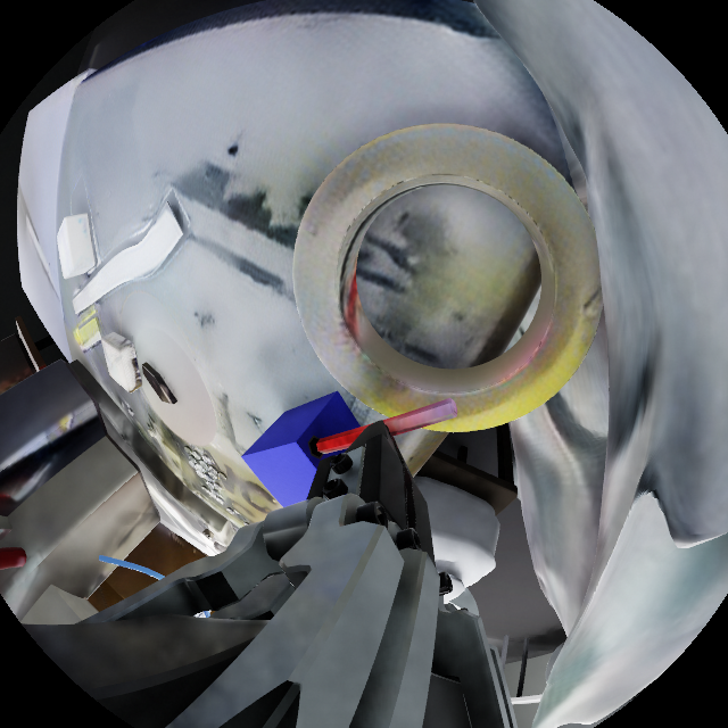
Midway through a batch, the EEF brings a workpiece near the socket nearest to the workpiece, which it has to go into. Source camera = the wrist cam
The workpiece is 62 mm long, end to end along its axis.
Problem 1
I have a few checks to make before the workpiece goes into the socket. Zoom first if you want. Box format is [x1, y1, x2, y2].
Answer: [270, 370, 390, 490]
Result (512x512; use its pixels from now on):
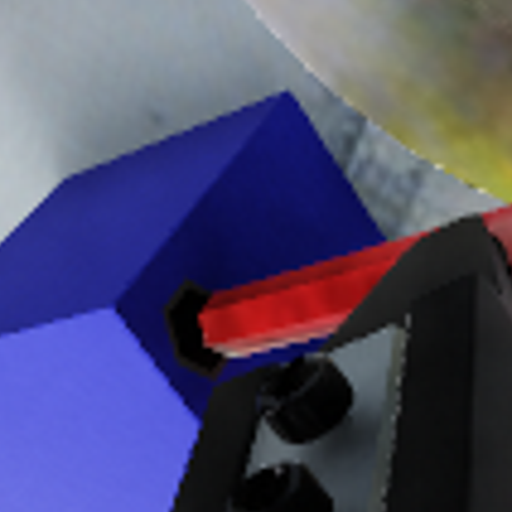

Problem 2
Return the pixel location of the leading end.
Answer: x=218, y=326

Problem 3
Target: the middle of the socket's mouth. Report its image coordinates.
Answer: x=200, y=329

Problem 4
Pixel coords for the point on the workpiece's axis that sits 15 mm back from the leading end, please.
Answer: x=328, y=297

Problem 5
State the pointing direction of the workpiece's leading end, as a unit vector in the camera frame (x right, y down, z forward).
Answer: [-0.80, 0.35, 0.48]

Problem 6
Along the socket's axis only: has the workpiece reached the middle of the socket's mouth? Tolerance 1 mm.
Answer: Yes

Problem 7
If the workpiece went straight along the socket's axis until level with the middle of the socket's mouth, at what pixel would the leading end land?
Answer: x=216, y=327

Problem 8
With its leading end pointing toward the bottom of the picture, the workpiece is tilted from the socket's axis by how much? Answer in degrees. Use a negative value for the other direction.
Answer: 0

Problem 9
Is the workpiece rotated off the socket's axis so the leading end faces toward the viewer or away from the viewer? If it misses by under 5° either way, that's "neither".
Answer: neither

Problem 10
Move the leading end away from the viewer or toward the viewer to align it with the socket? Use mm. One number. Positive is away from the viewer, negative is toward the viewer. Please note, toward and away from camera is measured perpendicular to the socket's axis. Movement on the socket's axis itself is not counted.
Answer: -2

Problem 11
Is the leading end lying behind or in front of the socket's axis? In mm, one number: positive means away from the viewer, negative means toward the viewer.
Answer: +2
